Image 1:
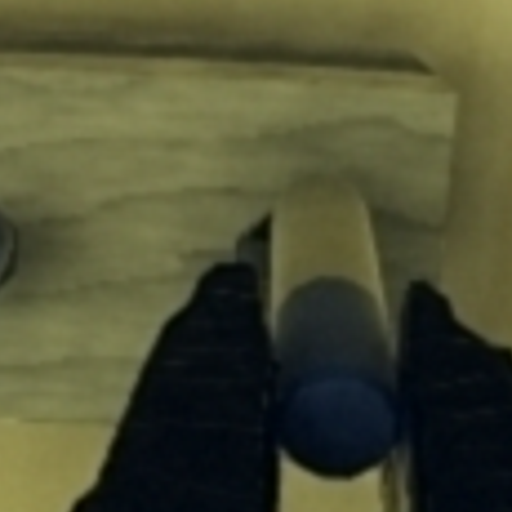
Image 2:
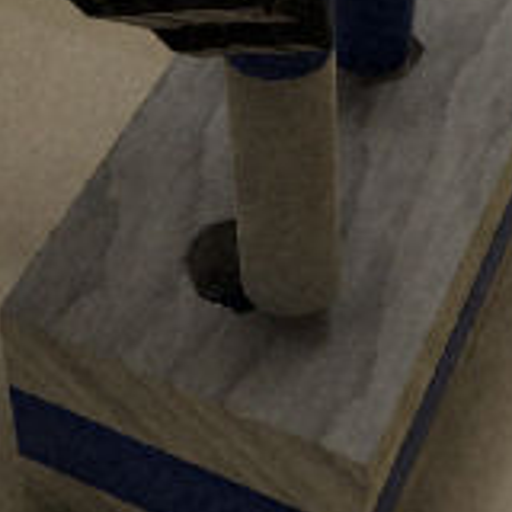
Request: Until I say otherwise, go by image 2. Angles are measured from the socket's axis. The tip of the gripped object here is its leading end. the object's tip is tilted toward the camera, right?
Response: yes
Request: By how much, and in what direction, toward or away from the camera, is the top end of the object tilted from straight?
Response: 4° away from the camera
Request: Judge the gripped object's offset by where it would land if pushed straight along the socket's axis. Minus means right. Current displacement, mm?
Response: -4.3 mm
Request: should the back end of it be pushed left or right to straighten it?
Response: right
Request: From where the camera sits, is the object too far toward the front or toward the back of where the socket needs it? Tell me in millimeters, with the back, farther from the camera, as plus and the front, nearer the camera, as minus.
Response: -4.2 mm
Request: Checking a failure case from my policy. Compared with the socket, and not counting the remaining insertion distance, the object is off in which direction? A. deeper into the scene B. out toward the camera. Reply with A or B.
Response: B
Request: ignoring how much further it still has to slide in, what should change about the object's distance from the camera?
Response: make it farther
